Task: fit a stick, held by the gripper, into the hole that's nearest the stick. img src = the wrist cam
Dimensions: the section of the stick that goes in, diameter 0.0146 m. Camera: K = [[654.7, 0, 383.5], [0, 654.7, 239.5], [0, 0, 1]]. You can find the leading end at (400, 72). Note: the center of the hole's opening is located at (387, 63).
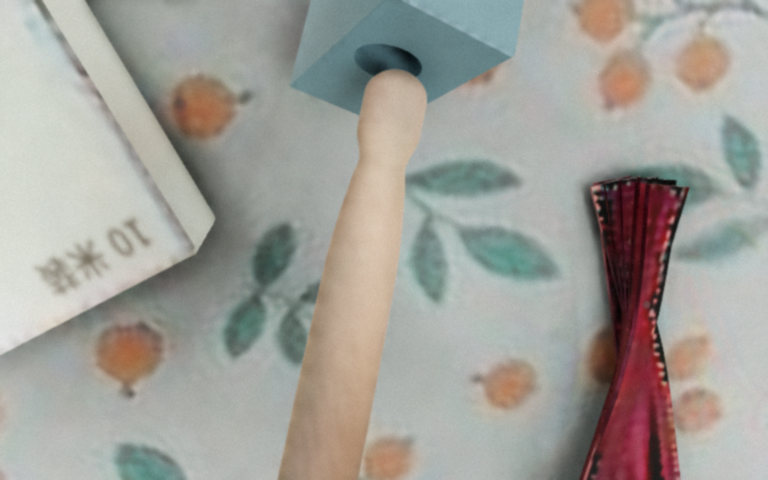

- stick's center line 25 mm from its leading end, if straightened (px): (379, 172)
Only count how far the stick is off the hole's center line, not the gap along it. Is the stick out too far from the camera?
No
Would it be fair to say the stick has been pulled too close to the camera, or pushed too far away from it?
pulled
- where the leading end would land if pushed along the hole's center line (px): (403, 61)
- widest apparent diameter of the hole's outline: 69 px
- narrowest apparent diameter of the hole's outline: 34 px
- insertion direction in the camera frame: [0.19, -0.95, 0.23]
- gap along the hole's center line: 2.9 mm
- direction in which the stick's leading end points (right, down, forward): [0.19, -0.96, 0.18]
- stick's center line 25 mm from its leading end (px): (380, 173)
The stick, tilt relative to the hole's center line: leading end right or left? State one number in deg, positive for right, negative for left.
0
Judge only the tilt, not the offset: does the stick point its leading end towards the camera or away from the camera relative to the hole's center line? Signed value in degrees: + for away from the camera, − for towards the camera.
-3
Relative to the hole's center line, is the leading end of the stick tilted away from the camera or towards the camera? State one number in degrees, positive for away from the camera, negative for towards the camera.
-3
